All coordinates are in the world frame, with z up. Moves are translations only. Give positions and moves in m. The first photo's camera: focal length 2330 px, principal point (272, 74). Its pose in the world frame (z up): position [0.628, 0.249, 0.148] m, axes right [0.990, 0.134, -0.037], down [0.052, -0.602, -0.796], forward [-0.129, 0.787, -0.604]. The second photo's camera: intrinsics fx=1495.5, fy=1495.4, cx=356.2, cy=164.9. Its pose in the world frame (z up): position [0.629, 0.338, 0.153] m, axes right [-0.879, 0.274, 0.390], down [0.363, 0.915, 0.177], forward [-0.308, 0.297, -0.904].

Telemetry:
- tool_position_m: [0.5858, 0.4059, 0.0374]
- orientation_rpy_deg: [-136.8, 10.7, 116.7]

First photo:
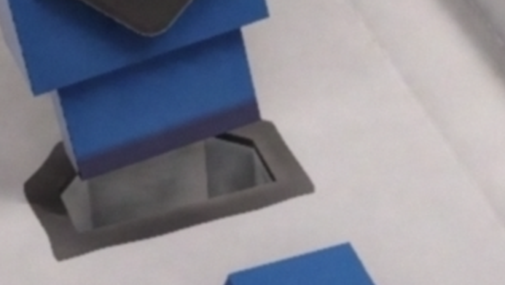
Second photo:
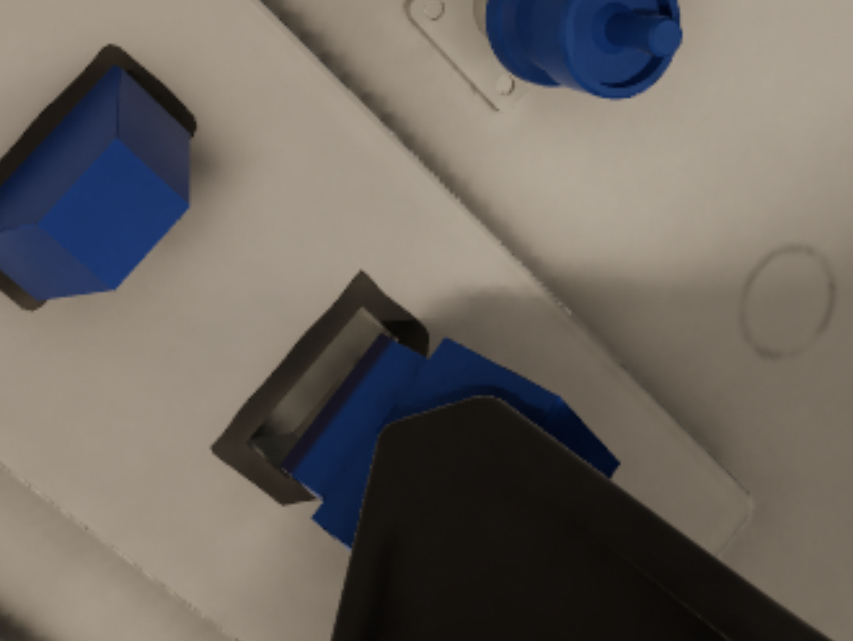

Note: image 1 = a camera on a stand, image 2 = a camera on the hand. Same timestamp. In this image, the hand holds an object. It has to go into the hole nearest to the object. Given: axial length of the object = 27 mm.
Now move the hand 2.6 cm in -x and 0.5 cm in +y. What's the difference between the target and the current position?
[-0.0260, 0.0050, 0.0000]
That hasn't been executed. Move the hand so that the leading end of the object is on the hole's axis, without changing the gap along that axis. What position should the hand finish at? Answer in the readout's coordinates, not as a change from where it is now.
[0.5856, 0.4058, 0.0374]
